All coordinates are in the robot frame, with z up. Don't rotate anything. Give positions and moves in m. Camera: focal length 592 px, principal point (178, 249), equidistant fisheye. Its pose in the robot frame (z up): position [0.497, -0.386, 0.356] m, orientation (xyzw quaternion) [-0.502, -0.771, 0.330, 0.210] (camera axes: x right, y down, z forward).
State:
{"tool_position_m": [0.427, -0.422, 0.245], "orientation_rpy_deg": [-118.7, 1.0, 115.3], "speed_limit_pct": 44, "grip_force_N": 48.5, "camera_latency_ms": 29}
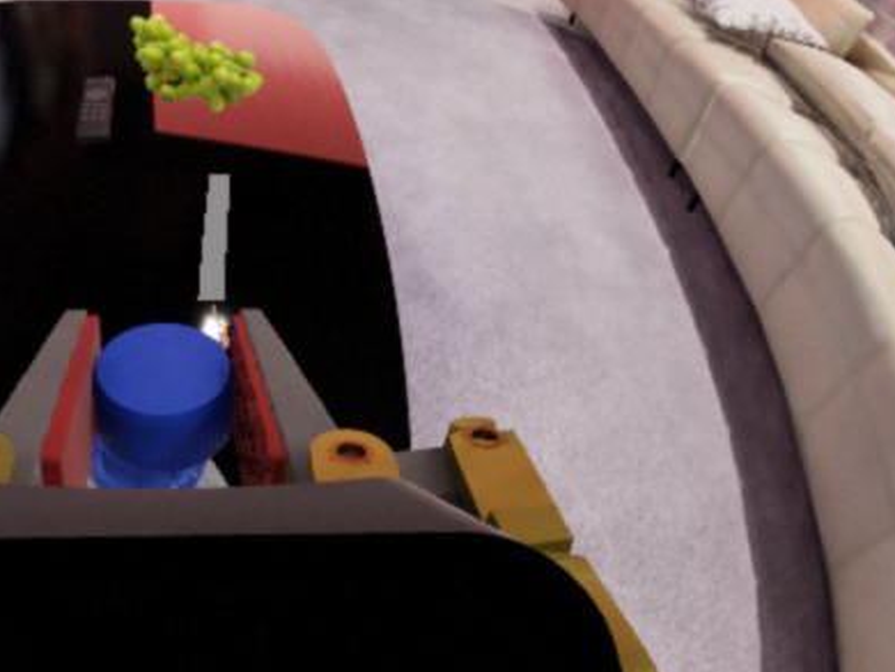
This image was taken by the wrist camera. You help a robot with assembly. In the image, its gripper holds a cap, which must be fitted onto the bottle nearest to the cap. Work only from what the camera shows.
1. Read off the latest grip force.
48.5 N

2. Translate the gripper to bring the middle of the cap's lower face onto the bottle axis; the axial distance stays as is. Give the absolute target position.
[0.425, -0.429, 0.245]

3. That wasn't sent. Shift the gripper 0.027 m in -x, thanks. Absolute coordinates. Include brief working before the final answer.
Now at [0.427, -0.422, 0.245]
Move by [-0.027, 0.000, 0.000]
x: 0.427 - 0.027 = 0.400
y: -0.422 + 0.000 = -0.422
z: 0.245 + 0.000 = 0.245
Answer: [0.400, -0.422, 0.245]
